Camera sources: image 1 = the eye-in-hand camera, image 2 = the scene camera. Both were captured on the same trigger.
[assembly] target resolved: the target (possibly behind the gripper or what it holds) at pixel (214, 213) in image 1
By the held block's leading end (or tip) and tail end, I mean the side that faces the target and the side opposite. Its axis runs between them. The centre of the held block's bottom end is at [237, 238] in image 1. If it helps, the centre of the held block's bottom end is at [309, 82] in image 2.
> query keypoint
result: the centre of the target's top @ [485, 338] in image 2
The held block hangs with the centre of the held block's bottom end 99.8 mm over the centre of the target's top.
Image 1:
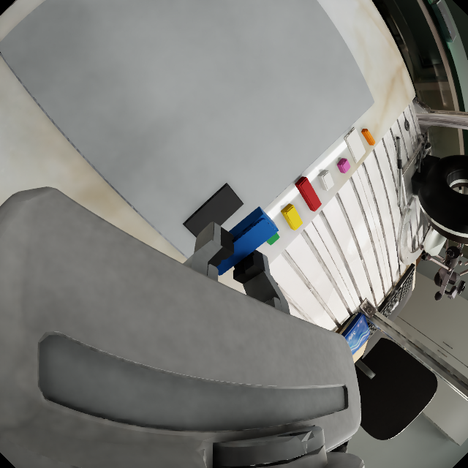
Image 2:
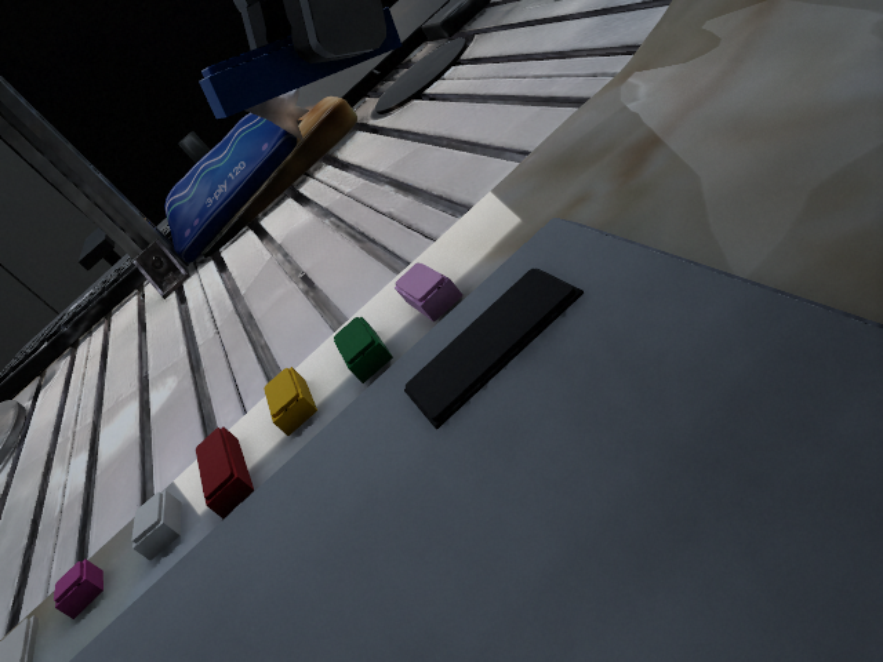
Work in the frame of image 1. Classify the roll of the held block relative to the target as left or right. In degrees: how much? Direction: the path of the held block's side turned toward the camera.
6° left
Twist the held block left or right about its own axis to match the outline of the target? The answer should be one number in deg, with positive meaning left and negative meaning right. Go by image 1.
-6
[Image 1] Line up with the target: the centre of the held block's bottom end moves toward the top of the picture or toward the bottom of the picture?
down
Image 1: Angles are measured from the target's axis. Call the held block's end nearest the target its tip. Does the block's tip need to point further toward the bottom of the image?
Yes
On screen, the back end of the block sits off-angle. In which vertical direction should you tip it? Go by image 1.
Up
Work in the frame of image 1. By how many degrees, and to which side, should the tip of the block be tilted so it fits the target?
12° to the left
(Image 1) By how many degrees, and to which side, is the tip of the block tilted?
12° to the right
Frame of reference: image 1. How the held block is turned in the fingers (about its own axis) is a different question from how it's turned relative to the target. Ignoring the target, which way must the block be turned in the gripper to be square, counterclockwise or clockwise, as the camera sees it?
It must be turned counterclockwise in the gripper.
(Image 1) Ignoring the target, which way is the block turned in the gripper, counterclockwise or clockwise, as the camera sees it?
It's turned clockwise in the gripper.
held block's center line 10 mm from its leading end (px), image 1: [239, 248]
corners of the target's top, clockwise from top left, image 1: [184, 224], [227, 184], [243, 204], [202, 242]
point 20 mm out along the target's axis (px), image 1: [220, 218]
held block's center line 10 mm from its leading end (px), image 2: [293, 42]
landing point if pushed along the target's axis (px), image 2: [520, 345]
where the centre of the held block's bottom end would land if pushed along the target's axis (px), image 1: [200, 205]
